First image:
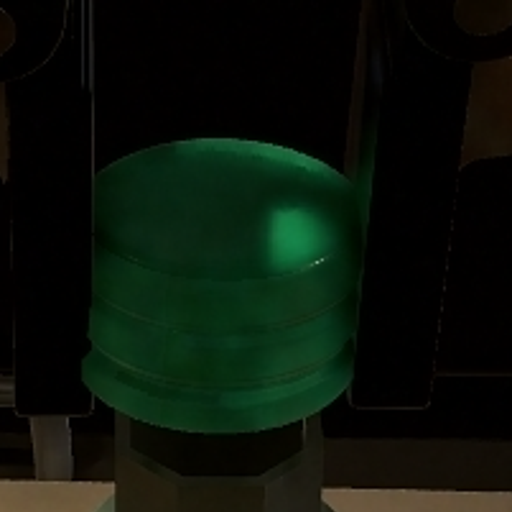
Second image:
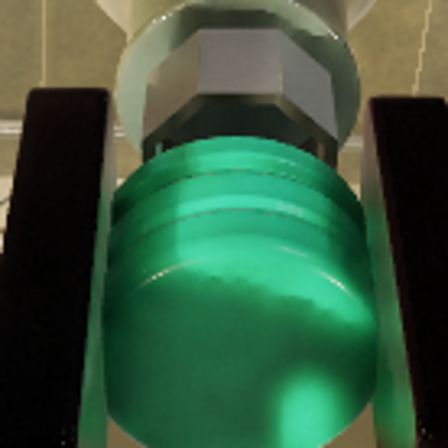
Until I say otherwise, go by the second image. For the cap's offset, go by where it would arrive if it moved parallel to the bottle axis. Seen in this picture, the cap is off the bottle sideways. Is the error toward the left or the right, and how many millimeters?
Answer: Toward the left, 0.6 mm

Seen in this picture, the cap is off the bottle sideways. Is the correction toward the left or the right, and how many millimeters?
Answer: Toward the right, 0.6 mm

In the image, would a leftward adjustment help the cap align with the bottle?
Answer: No

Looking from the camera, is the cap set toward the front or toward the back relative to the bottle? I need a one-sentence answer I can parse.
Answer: It is set toward the back.

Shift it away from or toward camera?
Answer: Toward

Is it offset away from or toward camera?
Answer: Away
